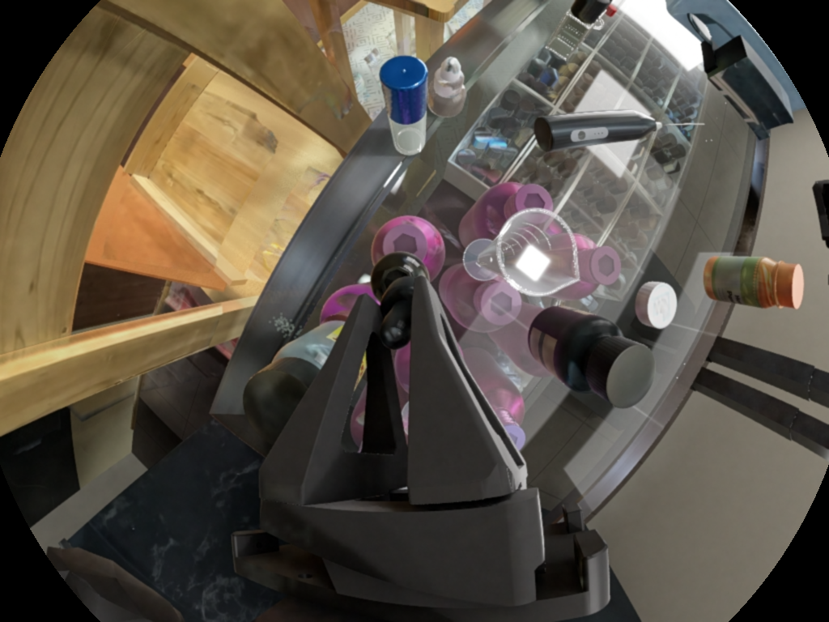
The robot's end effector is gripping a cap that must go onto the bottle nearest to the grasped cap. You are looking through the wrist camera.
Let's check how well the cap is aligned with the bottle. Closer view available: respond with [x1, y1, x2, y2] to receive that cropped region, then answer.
[340, 250, 450, 360]
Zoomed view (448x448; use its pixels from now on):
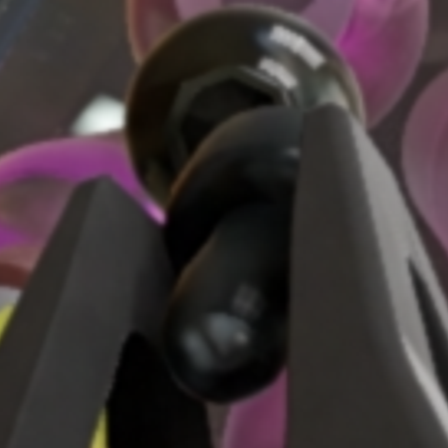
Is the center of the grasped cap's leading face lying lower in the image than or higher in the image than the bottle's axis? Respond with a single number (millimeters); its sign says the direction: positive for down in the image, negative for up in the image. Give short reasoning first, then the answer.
Leading end at [288, 198], bottle at [229, 133]
Gap along the axis ≈ 22.4 mm
Pushed straight on, it lands at [294, 181]
Its miss has a component of 47.8 px down in the image
Scale that way ≈ 7.97 px/mm
Offset = 47.8 / 7.97 = 6.0 mm
=> 6.0
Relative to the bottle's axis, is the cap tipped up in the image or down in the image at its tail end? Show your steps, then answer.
Leading end at [288, 198]
30 mm back along its center line: [225, 340]
If it were straight, that would be at [278, 232]
The difference has a component of 111.4 px down in the image
At about 11.65 px/mm, that's 111.4 / 11.65 = 9.6 mm
Its tail end leans asin(9.6 / 30) = 19° that way, so its leading end points up in the image
=> down
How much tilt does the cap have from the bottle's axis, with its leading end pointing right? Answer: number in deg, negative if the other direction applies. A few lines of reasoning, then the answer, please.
Leading end at [288, 198]
30 mm back along its center line: [225, 340]
If it were straight, that would be at [278, 232]
The difference has a component of 54.5 px left
At about 11.79 px/mm, that's 54.5 / 11.79 = 4.6 mm
Its tail end leans asin(4.6 / 30) = 9° that way, so its leading end points right
=> 9
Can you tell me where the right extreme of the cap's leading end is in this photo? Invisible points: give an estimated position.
[390, 205]
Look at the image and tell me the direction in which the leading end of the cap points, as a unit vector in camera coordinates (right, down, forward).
[0.17, -0.44, 0.88]
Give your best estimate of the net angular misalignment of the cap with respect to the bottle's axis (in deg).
21°
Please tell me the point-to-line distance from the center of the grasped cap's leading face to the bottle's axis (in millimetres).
10.1 mm
